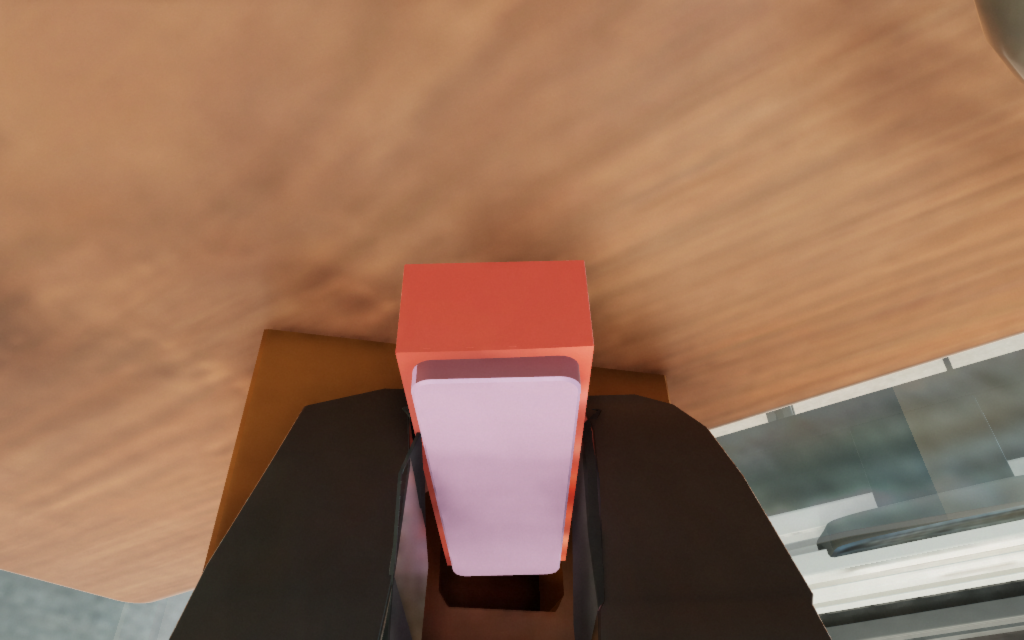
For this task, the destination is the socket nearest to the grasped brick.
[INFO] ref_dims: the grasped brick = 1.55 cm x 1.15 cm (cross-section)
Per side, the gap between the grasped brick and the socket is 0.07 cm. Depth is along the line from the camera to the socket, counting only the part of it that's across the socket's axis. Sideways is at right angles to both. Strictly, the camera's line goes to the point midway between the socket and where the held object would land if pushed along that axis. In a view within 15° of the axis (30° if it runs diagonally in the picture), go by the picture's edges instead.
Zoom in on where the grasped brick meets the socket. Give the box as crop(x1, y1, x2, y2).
crop(340, 130, 850, 640)
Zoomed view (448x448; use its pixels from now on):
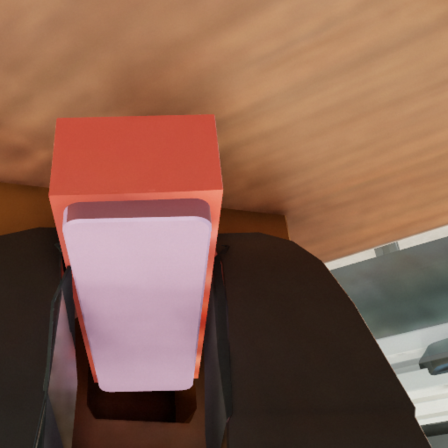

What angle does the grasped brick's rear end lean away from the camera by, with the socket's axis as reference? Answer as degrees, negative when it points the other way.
-7

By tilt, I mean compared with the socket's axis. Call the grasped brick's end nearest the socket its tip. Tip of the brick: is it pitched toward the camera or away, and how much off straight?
Away, 7°

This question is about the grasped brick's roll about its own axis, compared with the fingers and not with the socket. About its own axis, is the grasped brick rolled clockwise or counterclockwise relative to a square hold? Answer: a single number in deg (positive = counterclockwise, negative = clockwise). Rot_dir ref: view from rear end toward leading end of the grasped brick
1

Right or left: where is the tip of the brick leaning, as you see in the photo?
right

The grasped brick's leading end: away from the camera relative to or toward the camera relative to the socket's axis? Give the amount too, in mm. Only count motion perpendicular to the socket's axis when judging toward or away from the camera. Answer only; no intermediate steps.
away, 2 mm

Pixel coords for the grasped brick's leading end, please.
(145, 356)

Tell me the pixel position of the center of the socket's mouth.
(142, 377)

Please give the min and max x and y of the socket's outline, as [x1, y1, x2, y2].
[85, 334, 197, 423]

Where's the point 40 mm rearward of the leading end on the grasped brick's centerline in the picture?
(138, 208)

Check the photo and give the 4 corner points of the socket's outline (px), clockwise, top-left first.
(89, 334), (192, 341), (197, 423), (85, 418)

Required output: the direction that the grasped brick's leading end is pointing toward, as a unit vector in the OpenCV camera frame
[0.01, 0.62, 0.79]

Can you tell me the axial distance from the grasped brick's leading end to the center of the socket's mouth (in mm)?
3 mm

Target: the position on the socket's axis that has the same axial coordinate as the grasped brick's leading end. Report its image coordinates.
(146, 370)

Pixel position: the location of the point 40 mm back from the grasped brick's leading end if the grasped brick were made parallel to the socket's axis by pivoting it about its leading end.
(228, 210)

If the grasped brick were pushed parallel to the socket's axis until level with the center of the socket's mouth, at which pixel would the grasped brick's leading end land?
(141, 363)
